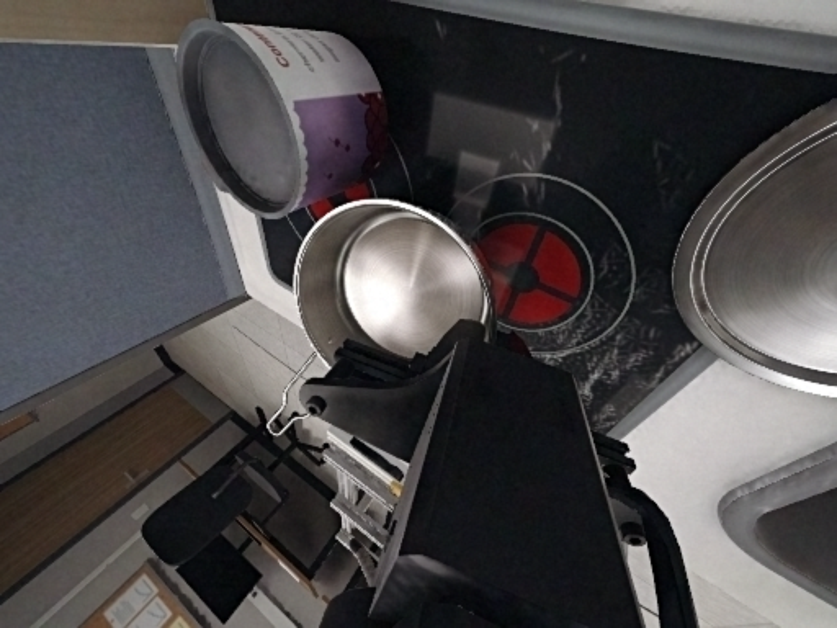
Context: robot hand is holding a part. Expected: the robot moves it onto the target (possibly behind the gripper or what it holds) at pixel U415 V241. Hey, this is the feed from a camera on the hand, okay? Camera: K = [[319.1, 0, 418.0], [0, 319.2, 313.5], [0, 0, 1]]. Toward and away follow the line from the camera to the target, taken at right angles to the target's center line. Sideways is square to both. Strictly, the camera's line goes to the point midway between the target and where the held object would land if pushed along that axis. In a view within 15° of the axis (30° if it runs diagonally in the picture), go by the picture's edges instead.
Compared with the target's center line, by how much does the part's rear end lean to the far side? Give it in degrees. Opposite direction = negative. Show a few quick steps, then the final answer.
Leading end at (409, 294)
30 mm back along its center line: (383, 316)
If it were straight, that would be at (373, 326)
The difference has a component of 11.4 px to the near side
At about 1.33 px/mm, that's 11.4 / 1.33 = 8.6 mm
Its rear end leans asin(8.6 / 30) = 17° that way, so its leading end points to the far side
Final answer: -17
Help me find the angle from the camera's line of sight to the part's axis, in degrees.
30 deg
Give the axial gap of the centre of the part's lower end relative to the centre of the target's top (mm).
20.3 mm
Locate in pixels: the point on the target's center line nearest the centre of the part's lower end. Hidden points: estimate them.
(393, 257)
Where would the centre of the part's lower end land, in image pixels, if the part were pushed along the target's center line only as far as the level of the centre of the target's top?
(428, 276)
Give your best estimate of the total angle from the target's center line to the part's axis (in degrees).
17 deg
